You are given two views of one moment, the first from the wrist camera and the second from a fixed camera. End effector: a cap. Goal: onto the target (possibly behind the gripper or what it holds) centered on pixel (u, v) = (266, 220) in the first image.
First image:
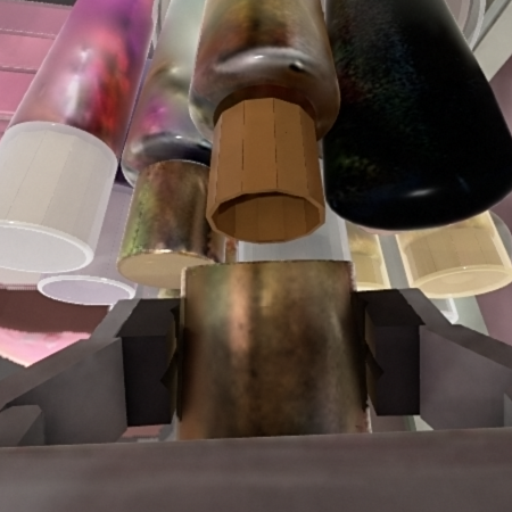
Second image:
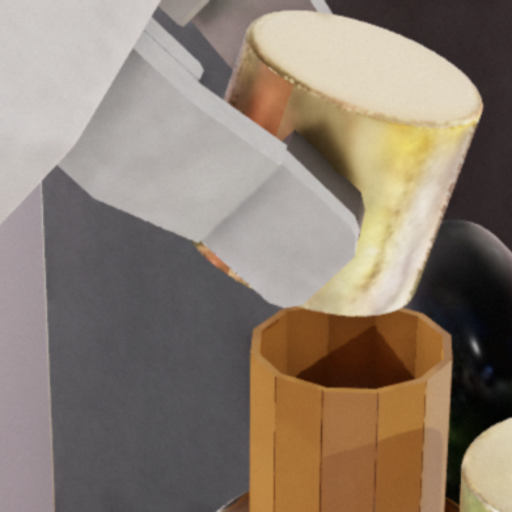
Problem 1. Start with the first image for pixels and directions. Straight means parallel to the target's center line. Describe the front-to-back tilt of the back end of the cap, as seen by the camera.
Leaning away from the camera

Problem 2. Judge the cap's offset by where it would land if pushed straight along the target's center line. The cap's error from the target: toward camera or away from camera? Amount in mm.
Toward camera, 8.9 mm.

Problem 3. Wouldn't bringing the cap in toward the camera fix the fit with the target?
No

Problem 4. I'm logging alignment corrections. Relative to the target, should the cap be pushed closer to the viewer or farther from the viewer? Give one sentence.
It should be pushed farther from the viewer.
